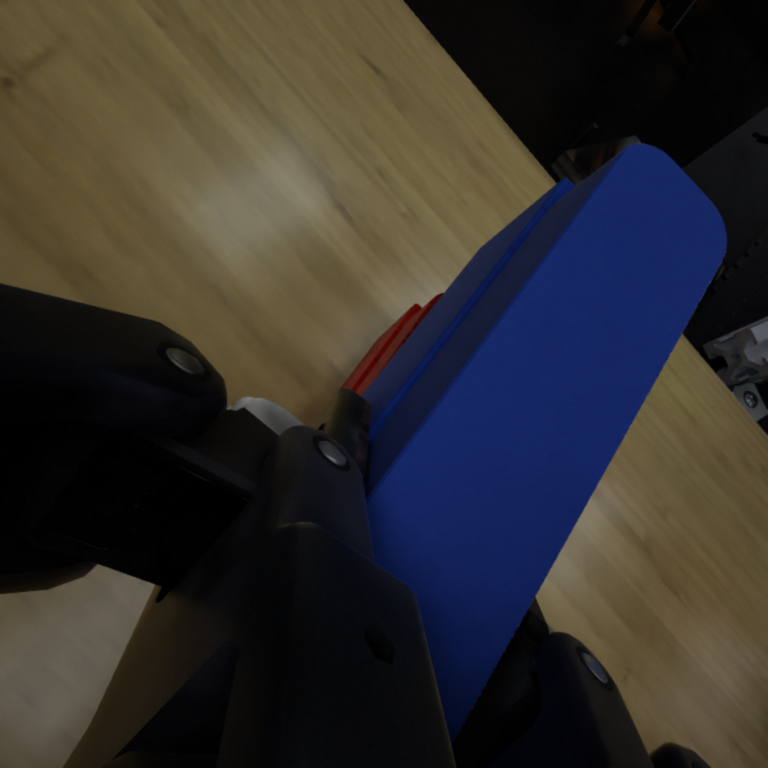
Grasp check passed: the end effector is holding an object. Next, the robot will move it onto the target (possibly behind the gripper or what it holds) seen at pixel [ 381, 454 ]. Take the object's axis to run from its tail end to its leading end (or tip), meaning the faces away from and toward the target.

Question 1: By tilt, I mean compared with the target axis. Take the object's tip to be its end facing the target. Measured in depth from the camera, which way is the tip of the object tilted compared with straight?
Away from the camera

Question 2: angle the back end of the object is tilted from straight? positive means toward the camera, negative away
+7.2°

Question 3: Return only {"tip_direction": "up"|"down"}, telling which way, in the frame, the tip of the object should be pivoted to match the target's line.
{"tip_direction": "down"}
